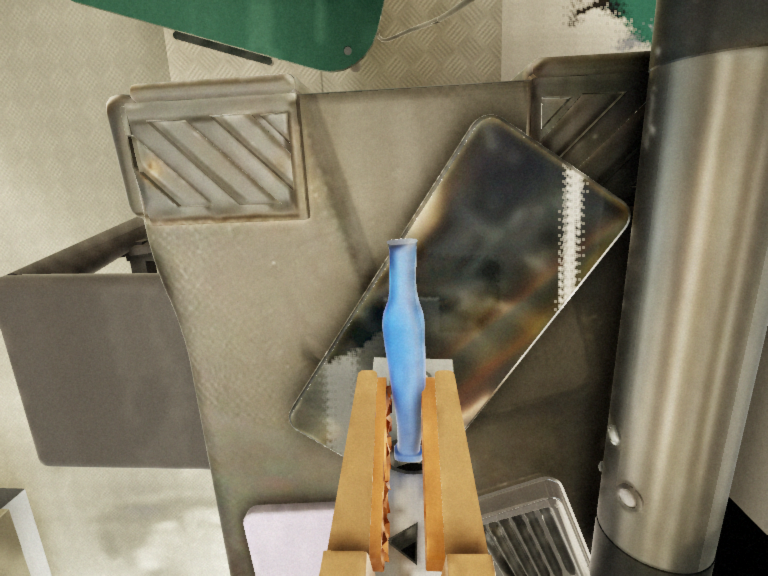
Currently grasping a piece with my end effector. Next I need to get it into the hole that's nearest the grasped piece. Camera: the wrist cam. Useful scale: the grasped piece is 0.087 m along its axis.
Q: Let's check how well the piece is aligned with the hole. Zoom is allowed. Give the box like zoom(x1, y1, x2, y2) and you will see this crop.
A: zoom(360, 430, 460, 530)
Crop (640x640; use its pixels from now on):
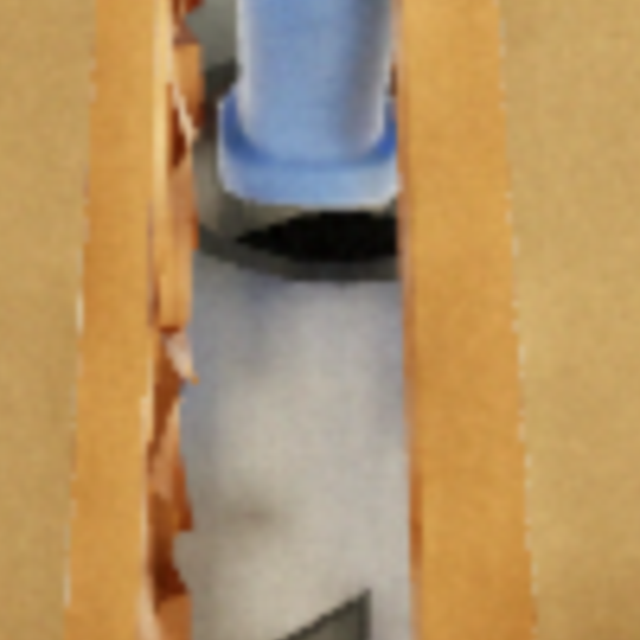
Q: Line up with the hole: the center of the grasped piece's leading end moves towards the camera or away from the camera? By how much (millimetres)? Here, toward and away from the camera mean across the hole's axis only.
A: 2 mm away
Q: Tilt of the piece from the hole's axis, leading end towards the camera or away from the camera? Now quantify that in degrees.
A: 2° towards
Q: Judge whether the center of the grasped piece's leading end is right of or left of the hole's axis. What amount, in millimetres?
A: 0 mm
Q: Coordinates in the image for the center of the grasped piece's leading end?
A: [311, 189]
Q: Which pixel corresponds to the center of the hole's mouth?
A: [315, 154]
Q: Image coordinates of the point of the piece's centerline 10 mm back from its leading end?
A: [307, 105]
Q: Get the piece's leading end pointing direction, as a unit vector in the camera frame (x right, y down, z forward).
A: [0.06, 0.67, 0.74]
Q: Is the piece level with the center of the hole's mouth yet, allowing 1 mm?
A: yes
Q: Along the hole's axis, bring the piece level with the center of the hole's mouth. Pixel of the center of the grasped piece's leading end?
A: [311, 192]
